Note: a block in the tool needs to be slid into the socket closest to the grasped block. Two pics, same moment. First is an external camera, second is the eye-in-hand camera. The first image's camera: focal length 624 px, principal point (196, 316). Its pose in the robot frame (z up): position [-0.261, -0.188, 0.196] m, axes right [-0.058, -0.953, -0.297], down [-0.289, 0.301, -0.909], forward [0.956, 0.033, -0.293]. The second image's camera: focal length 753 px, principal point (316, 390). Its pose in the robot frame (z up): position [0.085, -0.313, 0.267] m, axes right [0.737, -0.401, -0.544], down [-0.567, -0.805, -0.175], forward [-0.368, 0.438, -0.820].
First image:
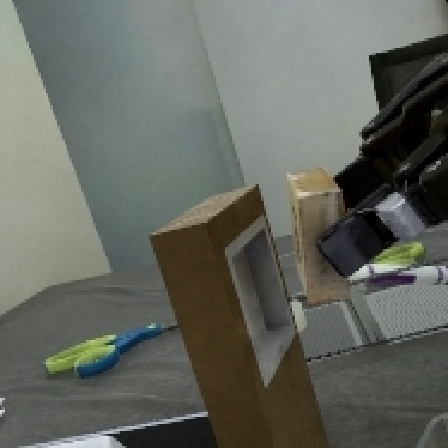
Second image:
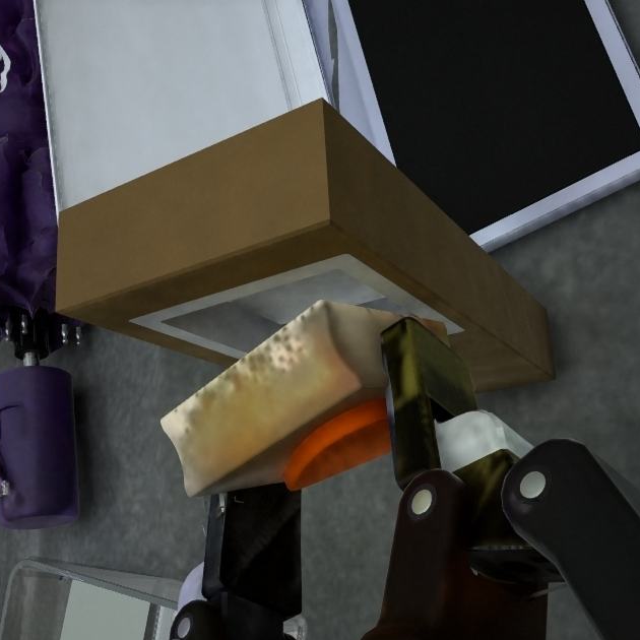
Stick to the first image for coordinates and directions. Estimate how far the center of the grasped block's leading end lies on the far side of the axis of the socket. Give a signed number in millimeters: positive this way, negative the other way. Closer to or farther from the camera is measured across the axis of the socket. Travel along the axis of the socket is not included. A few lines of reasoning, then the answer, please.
The first image: leading end at (296, 237), socket at (264, 296)
The second image: leading end at (307, 367), socket at (305, 326)
Let g be the gap along the axis, d the offset away from the first image's camera, and s the offset downward in the first image
s ≈ -24.0 mm
In the first image it looks 19.4 mm out along the axis: 0.94 g + 0.33 d + 0.01 s = 19.4
In the second image it looks -0.1 mm across the axis (right is positive): 0.96 d + 0.3 s = -0.1
Solving: g = 18.3 mm, d = 7.4 mm
Final answer: 7.4
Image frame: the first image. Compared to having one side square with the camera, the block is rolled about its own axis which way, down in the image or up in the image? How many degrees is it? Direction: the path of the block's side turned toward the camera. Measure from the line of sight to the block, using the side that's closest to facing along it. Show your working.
Across its leading end, its midline runs from (291, 184) to (302, 286)
Square to the camera, that would run from (289, 183) to (304, 290)
So it's rolled about 19° down in the image
Final answer: 19° down
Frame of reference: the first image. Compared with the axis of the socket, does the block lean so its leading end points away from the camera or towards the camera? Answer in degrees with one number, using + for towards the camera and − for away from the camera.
20
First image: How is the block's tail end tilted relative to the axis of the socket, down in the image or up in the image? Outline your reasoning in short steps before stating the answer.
Leading end at (296, 237)
10 mm back along its center line: (318, 233)
If it were straight, that would be at (317, 232)
The difference has a component of 0.9 px down in the image
At about 2.18 px/mm, that's 0.9 / 2.18 = 0.4 mm
Its tail end leans asin(0.4 / 10) = 2° that way, so its leading end points up in the image
Final answer: Down
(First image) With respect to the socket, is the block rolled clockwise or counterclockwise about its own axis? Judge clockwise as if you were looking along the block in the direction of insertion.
Counterclockwise
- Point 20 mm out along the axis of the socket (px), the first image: (305, 288)
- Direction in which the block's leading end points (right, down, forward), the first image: [-0.98, 0.14, 0.10]
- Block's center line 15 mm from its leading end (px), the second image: (334, 427)
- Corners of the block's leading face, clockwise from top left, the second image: (157, 419), (320, 297), (443, 320), (299, 415)
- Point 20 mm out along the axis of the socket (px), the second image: (309, 400)
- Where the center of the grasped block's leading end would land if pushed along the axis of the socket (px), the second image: (303, 290)
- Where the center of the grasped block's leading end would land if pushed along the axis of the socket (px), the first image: (260, 245)
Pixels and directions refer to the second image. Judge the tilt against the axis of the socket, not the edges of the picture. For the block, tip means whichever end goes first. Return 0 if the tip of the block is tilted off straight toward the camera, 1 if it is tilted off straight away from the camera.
1
